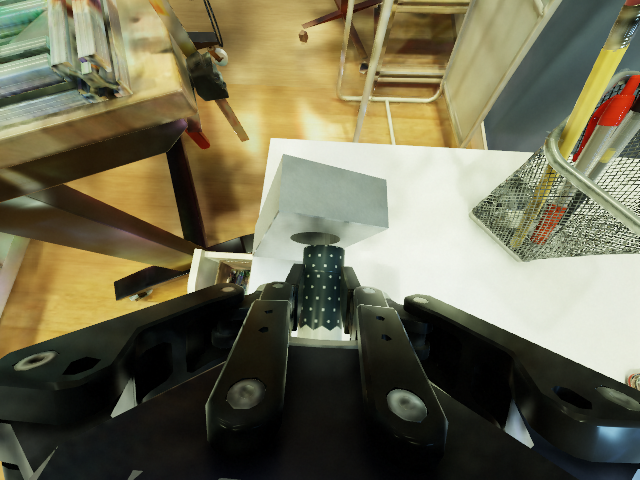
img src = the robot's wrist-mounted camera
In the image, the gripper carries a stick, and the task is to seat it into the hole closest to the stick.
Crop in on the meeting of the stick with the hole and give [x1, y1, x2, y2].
[220, 180, 400, 360]
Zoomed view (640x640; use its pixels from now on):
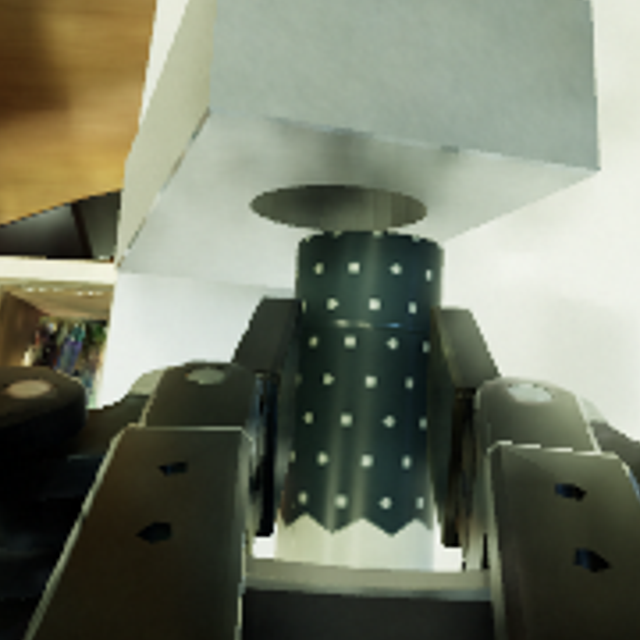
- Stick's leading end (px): [370, 245]
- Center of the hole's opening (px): [339, 210]
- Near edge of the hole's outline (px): [338, 184]
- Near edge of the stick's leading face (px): [372, 229]
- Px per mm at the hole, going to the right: 5.6
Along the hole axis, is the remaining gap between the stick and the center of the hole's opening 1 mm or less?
No
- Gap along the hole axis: 6.0 mm
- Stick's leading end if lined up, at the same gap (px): [337, 243]
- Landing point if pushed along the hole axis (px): [371, 212]
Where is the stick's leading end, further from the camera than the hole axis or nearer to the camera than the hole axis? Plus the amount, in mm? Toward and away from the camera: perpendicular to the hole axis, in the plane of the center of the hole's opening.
Can't tell exactly from this view: somewhere between 4.0 mm nearer and 7.0 mm further. I'd look again from closer, or from another side.
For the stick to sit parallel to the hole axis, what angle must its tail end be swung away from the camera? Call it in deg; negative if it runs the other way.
-1
